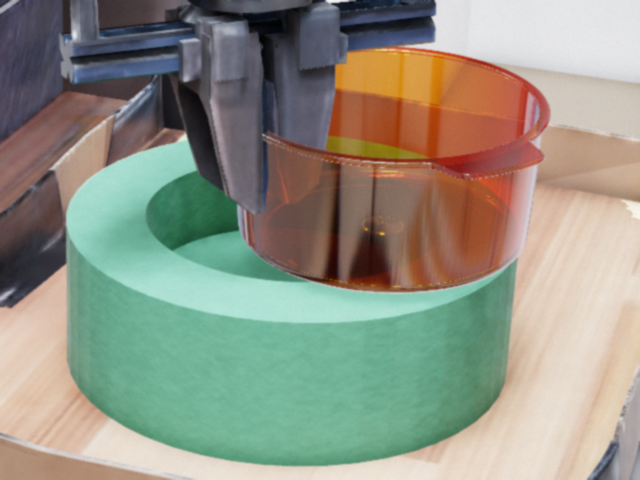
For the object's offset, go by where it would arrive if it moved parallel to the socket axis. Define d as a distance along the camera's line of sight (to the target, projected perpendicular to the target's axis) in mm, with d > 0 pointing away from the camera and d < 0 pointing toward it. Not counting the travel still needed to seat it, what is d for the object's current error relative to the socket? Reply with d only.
-12.2
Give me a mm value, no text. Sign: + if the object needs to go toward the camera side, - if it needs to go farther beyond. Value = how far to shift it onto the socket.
-12.2
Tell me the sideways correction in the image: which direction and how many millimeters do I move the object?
Left, 24.6 mm
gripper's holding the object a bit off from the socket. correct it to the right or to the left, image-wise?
to the left
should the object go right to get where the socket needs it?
no
